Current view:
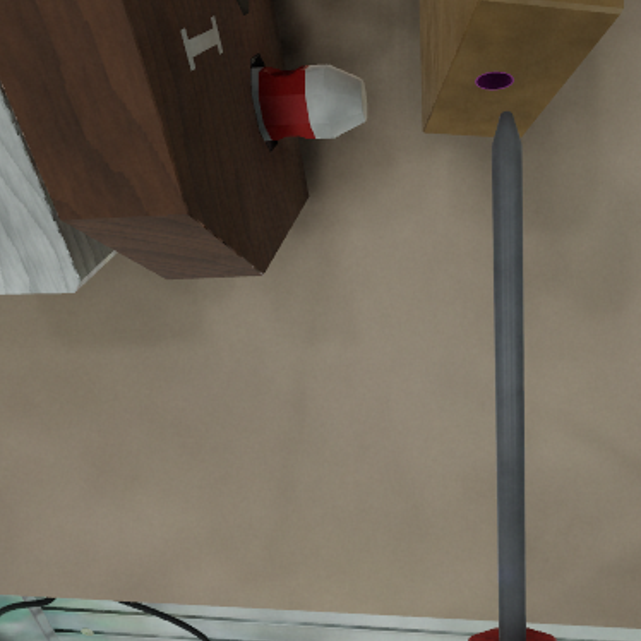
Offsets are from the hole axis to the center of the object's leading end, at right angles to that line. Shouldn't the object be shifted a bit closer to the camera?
No
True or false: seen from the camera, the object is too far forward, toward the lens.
True
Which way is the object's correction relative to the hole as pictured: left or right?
Left
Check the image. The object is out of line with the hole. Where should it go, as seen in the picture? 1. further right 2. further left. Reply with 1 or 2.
2
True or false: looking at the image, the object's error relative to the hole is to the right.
True
